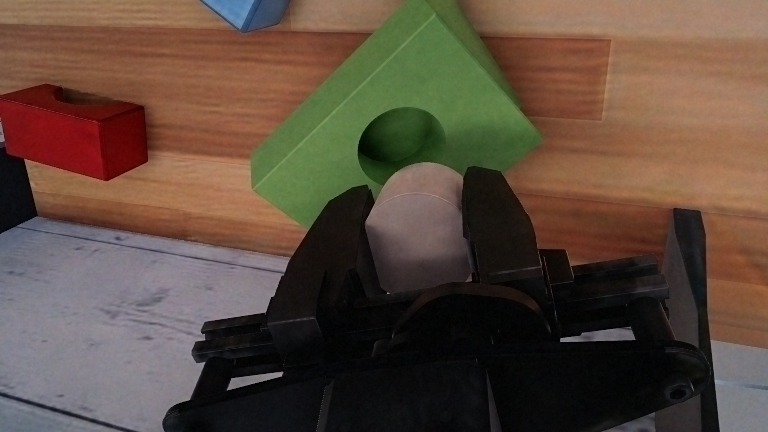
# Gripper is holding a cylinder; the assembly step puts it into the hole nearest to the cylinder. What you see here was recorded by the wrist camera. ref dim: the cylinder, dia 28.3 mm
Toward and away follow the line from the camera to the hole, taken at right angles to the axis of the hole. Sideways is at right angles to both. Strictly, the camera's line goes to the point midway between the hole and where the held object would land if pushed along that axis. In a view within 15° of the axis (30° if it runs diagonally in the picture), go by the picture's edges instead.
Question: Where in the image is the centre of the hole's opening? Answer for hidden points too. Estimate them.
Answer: x=402, y=148
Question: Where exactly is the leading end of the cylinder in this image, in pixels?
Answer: x=427, y=210
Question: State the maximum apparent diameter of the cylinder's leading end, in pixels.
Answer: 100 px
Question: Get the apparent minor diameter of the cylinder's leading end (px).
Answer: 94 px
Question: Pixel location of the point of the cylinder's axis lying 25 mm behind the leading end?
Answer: x=419, y=242
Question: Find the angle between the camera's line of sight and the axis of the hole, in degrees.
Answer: 31°
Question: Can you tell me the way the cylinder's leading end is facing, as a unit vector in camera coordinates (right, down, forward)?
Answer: [0.14, -0.33, 0.93]
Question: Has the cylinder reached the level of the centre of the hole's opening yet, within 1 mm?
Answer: No
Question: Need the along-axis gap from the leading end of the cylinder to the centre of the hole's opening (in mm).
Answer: 32.1 mm
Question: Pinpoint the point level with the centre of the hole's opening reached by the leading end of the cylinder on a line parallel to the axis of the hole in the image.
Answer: x=402, y=155
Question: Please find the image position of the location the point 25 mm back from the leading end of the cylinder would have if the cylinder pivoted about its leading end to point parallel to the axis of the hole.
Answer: x=452, y=265
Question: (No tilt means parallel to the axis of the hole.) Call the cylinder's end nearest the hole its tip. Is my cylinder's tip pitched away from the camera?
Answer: Yes.
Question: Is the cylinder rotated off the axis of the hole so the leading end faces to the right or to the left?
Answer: Right
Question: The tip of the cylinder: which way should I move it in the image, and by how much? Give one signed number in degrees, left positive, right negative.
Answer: 12°
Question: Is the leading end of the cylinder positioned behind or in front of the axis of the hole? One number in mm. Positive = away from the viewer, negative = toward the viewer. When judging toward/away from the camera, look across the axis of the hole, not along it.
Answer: 2.4
